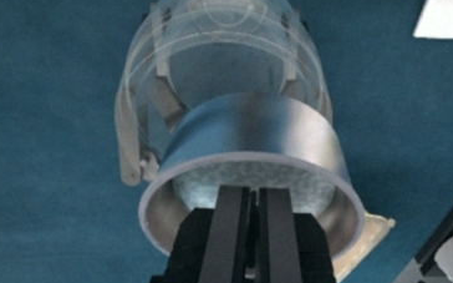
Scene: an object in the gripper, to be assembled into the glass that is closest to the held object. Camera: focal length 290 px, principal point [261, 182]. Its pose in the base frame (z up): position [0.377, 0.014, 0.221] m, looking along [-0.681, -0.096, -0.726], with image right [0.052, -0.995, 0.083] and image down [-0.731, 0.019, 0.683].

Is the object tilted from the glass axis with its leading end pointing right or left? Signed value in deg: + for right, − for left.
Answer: 6

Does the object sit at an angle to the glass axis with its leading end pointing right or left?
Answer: right

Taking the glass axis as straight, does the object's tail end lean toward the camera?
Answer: no

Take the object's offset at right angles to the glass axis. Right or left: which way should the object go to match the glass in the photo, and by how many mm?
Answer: Left, 7 mm

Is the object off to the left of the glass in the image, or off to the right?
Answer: It's off to the right.

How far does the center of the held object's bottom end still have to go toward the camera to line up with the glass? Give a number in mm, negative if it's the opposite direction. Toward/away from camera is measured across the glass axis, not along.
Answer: 3

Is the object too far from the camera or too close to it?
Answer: Too far from the camera, by 3 mm.

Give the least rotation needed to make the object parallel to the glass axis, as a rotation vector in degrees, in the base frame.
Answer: [5, 6, 0]

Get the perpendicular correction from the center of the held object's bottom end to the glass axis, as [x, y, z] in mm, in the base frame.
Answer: [3.1, 7.3, 0.0]

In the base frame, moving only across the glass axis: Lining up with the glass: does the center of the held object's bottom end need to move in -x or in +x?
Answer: +x

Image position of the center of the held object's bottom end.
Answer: [255, 166]

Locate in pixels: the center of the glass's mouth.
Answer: [228, 141]

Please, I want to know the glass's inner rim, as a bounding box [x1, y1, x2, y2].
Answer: [130, 42, 320, 203]

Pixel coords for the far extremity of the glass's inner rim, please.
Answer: [234, 204]

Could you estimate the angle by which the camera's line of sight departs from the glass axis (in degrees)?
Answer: 35 deg

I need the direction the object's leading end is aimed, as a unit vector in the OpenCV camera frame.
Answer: [0.02, -0.76, 0.65]

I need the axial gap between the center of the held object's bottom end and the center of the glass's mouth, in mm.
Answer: 8 mm

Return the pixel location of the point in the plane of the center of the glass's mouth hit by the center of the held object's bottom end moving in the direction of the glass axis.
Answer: [253, 149]

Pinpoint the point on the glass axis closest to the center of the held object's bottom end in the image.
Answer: [228, 157]
